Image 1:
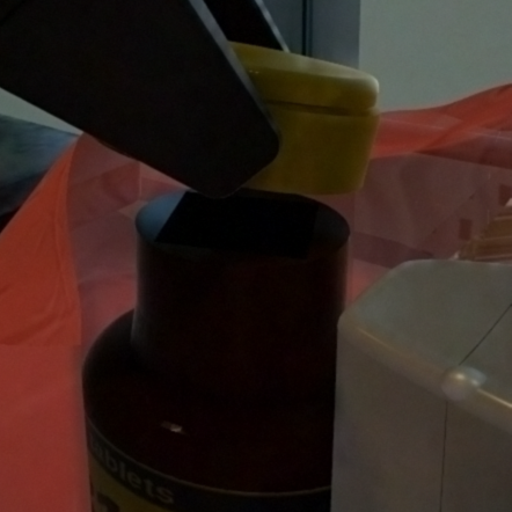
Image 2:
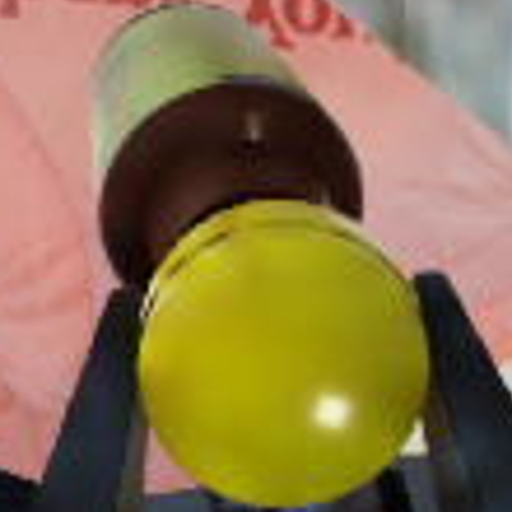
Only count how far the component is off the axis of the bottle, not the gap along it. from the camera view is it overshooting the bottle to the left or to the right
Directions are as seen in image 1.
to the left
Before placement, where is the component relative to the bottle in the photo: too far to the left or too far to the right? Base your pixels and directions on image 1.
It's too far to the left.
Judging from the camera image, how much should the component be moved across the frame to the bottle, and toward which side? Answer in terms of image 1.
2.5 mm toward the right
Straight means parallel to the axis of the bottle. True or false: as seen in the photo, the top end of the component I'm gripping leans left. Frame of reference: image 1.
False
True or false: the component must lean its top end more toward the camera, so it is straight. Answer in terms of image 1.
True
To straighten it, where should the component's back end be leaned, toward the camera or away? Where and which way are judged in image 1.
It should be leaned toward the camera.
